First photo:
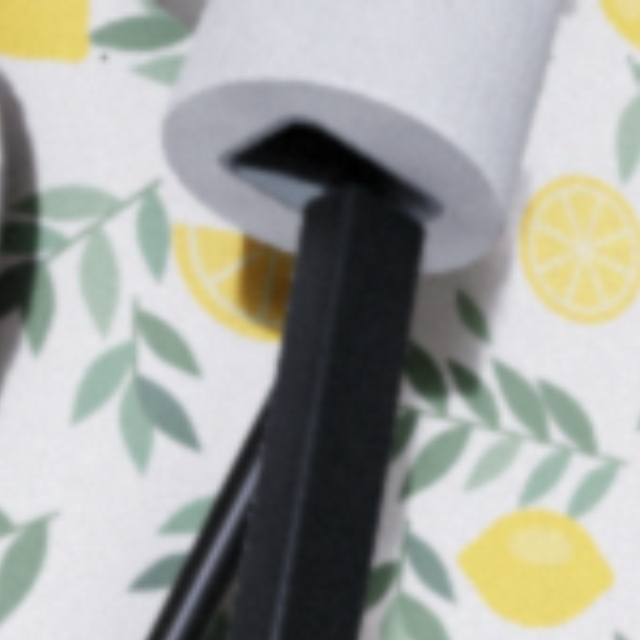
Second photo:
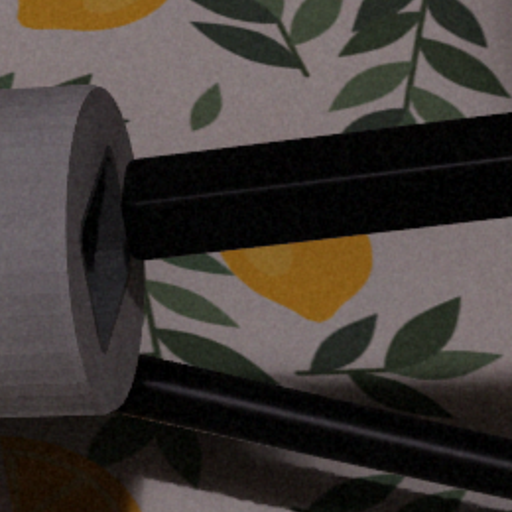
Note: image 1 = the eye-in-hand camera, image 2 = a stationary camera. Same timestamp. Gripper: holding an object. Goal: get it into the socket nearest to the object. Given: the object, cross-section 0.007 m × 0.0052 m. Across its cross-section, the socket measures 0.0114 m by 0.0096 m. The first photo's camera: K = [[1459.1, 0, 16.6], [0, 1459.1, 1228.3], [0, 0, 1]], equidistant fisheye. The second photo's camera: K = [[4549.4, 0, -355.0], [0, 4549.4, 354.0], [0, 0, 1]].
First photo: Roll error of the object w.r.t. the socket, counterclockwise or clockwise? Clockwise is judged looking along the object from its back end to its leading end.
Clockwise
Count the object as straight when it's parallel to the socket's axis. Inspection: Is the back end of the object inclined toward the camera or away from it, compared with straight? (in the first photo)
The back end is inclined 3.4° away from the camera.
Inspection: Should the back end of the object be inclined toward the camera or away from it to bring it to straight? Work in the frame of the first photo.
The back end should be inclined 3.4° toward the camera.
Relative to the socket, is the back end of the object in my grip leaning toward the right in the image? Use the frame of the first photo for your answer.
Yes
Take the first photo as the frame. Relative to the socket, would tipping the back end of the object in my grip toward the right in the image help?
No
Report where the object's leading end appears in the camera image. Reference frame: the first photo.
(366, 208)
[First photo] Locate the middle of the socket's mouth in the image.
(330, 183)
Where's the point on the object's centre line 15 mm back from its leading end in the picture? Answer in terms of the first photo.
(334, 406)
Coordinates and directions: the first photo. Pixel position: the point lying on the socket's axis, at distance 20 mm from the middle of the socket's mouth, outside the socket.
(249, 432)
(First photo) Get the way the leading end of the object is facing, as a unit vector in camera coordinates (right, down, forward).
[0.18, -0.96, -0.23]
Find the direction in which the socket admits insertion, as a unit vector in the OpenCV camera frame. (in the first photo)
[0.30, -0.94, -0.18]
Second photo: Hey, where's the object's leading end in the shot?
(127, 211)
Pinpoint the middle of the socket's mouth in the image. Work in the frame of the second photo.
(106, 249)
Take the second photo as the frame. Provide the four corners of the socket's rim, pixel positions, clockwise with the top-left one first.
(109, 147), (132, 260), (103, 351), (80, 236)
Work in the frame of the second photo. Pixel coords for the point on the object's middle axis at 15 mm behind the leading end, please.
(340, 185)
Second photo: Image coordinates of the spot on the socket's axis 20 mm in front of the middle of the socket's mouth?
(390, 236)
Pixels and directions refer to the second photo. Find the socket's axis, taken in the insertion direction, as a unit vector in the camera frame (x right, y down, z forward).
[-0.94, 0.03, 0.34]
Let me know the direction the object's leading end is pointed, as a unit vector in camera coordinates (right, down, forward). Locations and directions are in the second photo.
[-0.97, 0.11, 0.23]
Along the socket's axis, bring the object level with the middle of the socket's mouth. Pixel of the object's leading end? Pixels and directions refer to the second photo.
(108, 212)
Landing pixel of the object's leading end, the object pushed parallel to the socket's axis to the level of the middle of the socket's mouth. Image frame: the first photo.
(371, 193)
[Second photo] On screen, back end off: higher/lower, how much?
Higher, 4.3°
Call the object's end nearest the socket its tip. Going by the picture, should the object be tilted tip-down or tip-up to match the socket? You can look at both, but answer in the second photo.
tip-up
